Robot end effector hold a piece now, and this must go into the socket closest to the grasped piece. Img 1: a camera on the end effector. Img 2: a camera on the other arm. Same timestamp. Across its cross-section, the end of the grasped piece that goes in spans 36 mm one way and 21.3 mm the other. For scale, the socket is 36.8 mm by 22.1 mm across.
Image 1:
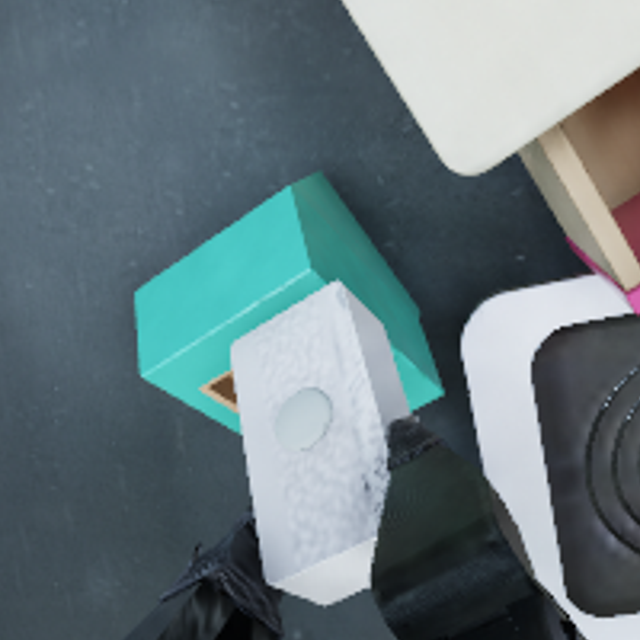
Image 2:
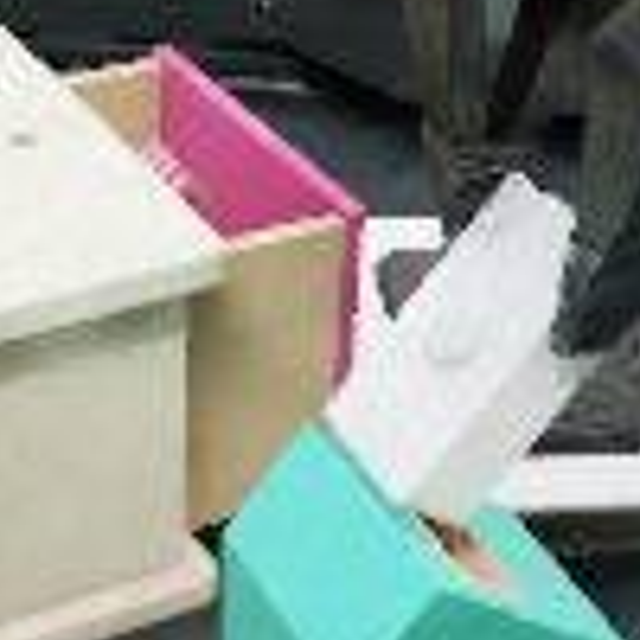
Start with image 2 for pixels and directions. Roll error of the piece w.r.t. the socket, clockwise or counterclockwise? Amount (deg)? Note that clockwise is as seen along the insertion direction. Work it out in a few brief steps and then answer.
Across its leading end, its midline runs from (352, 425) to (426, 520)
Matched to the socket, that would run from (351, 425) to (427, 521)
So it's rolled about 1° clockwise
Final answer: clockwise, 1°
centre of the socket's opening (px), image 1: (281, 373)
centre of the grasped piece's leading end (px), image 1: (306, 331)
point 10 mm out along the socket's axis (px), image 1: (287, 401)
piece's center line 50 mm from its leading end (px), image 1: (342, 490)
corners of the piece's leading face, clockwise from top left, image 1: (229, 343), (339, 277), (380, 319), (277, 378)
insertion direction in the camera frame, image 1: [-0.23, -0.80, 0.56]
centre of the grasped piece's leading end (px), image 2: (388, 472)
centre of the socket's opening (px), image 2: (452, 534)
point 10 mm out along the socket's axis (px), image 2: (479, 500)
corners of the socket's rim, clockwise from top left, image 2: (380, 472), (440, 496), (524, 597), (465, 575)
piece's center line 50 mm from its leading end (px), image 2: (528, 301)
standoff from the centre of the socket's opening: 1.5 mm
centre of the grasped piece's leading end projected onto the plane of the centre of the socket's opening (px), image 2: (384, 477)
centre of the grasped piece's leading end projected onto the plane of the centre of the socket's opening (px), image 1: (305, 327)
